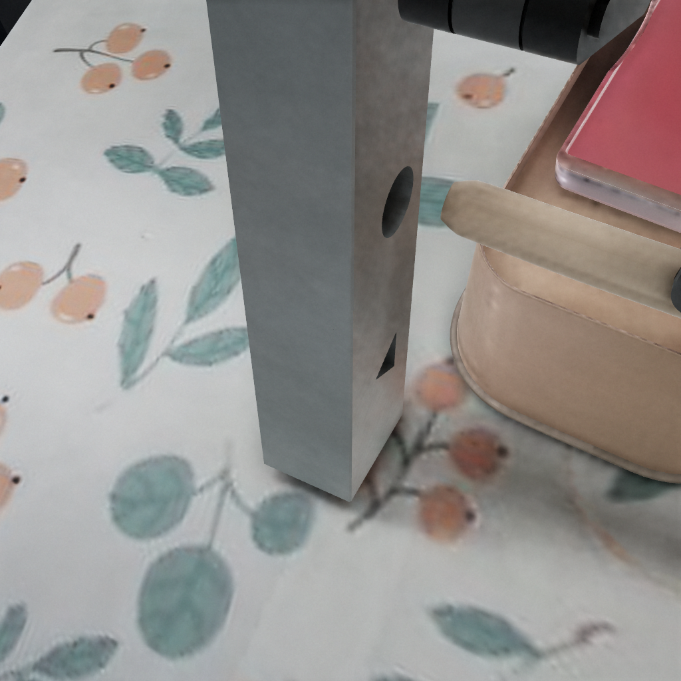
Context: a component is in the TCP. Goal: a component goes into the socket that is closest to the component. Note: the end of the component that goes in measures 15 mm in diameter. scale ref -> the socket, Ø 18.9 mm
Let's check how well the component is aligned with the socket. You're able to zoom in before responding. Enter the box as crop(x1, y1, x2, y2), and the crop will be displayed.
crop(281, 40, 681, 440)
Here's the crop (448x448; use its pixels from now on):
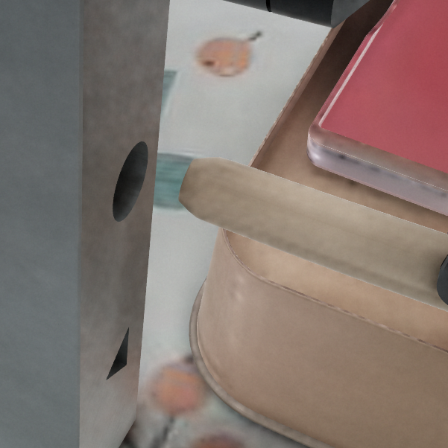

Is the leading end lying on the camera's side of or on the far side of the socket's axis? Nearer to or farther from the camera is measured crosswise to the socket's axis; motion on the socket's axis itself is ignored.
Far side

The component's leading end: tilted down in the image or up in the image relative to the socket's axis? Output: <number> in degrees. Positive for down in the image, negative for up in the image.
-2

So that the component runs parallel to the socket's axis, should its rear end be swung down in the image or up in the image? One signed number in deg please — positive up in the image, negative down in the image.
2

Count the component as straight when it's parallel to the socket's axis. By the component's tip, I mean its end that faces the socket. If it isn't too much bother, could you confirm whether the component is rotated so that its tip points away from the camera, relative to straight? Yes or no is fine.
No

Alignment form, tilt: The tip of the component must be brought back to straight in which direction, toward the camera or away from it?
The tip must be brought back 5° away from the camera.
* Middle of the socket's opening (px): (130, 181)
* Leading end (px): (187, 180)
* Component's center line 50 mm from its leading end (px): (406, 257)
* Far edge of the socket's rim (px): (142, 185)
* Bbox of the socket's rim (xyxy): [112, 141, 148, 221]
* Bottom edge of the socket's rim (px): (117, 221)
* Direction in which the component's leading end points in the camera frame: [-0.90, -0.37, 0.23]
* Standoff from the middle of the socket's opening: 12.0 mm
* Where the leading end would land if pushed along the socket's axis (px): (138, 164)
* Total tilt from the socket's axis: 5°
